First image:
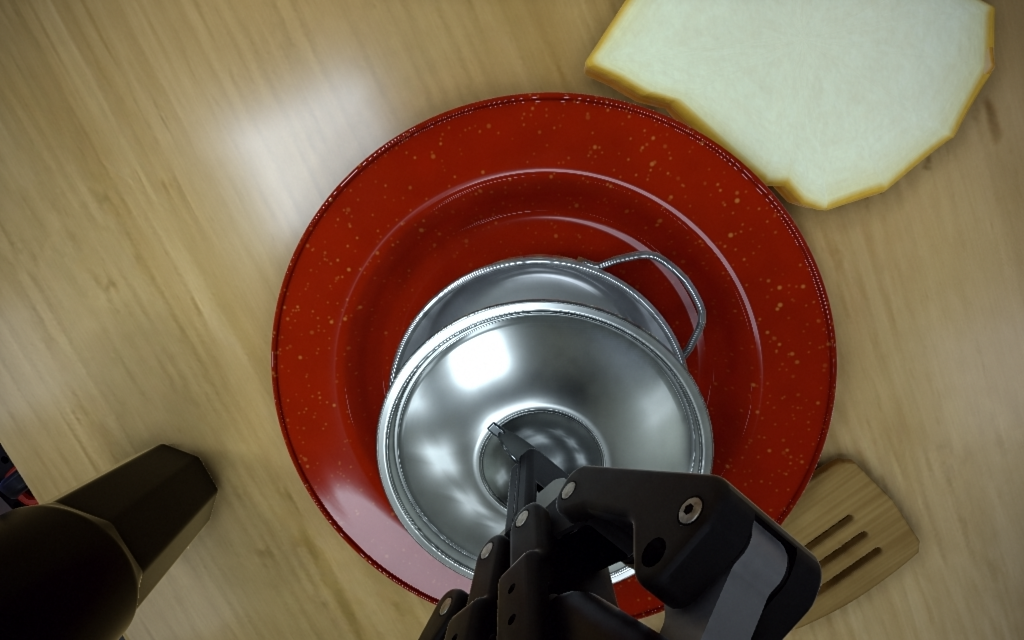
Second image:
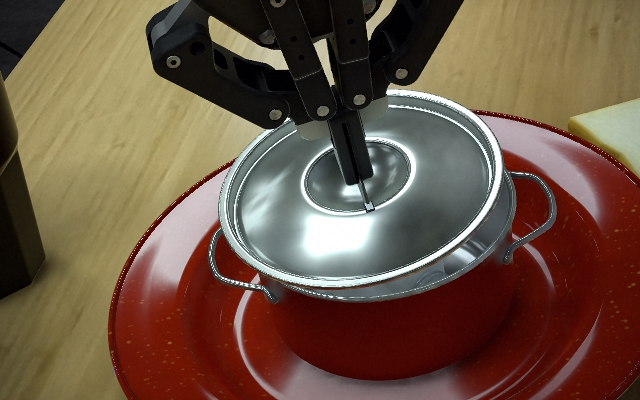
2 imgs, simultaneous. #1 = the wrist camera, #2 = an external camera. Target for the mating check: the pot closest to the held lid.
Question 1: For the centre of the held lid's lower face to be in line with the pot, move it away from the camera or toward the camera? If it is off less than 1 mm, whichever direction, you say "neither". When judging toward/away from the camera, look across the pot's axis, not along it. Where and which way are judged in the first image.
Toward
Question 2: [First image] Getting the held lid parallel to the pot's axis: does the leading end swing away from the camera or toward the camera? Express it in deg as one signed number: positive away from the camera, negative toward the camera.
5
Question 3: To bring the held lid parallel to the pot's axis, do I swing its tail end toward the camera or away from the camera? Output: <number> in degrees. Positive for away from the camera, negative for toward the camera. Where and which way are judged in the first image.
-5
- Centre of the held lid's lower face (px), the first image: (542, 452)
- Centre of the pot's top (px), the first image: (537, 409)
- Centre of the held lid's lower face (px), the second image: (361, 190)
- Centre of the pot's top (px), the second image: (376, 205)
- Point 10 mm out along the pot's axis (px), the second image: (373, 187)
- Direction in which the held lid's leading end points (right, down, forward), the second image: [0.21, 0.72, 0.66]
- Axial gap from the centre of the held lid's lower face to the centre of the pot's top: 1.65 cm
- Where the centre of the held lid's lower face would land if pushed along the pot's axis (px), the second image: (366, 220)
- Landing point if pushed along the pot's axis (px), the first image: (542, 434)
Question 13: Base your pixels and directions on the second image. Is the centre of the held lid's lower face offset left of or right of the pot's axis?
Left
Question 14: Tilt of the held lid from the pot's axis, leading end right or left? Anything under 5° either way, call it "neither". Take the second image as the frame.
neither
